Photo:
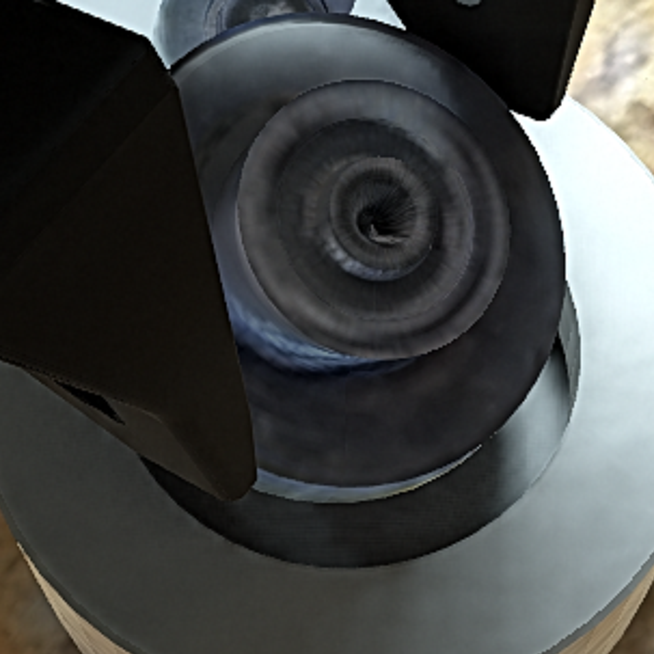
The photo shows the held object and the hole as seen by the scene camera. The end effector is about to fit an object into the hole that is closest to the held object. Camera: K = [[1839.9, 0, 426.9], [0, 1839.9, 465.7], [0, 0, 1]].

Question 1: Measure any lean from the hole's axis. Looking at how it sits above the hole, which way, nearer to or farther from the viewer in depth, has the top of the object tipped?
Toward the viewer

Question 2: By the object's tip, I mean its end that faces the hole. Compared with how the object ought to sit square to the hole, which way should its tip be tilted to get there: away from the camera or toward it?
Toward it

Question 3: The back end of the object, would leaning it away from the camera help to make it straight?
Yes

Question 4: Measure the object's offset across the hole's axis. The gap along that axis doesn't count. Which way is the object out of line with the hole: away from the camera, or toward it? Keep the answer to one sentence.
It is out of line away from the camera.

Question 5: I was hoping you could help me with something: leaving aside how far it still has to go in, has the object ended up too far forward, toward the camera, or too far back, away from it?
back

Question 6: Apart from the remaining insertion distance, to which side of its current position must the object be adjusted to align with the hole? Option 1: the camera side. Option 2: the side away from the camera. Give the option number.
1

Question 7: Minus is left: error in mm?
-2.0 mm

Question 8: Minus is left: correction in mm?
2.0 mm

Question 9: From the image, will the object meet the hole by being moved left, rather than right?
No

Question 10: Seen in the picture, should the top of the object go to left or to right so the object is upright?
left
